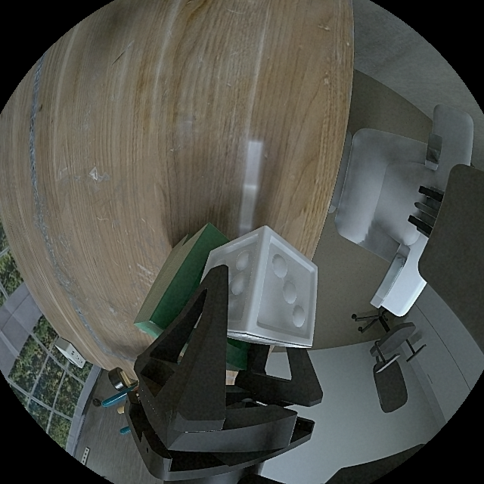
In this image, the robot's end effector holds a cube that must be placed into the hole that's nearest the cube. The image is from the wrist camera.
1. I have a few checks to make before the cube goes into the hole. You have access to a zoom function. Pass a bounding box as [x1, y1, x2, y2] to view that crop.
[140, 160, 370, 390]
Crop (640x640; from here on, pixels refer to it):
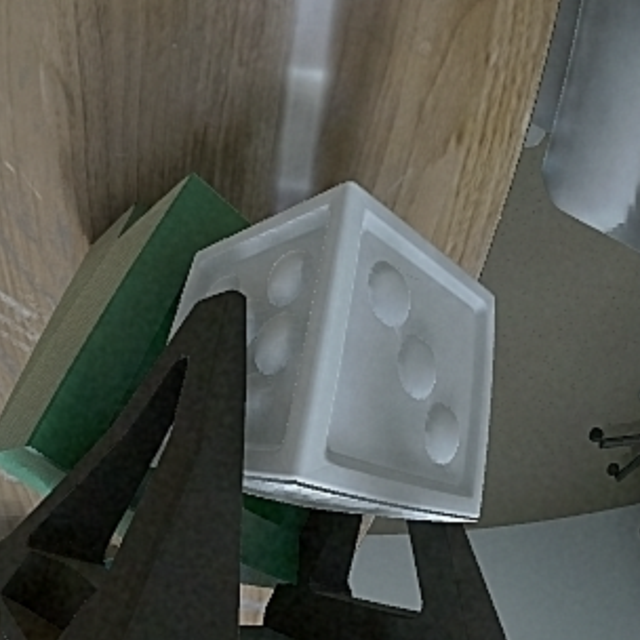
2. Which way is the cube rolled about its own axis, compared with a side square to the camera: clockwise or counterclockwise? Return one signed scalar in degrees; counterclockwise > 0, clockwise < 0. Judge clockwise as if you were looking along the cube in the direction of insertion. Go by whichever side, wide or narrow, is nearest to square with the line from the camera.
-23
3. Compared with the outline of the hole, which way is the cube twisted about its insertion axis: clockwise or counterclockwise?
It's twisted counterclockwise.
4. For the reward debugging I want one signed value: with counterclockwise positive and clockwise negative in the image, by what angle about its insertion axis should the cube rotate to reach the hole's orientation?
-13°
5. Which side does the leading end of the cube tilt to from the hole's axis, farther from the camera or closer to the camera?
farther
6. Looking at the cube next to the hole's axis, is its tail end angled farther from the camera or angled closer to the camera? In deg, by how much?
closer, 4°
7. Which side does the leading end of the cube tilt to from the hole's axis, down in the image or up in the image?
up
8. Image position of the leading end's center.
(251, 387)
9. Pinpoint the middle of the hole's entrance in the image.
(236, 392)
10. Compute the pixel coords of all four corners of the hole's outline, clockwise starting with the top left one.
(196, 257), (328, 362), (281, 527), (106, 429)
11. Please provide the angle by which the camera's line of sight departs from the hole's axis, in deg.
38°
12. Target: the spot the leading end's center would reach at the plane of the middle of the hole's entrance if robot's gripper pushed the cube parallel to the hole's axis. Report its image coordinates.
(235, 392)
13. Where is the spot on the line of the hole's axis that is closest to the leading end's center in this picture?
(252, 388)
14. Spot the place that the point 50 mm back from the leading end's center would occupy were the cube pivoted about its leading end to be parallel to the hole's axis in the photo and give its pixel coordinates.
(411, 334)
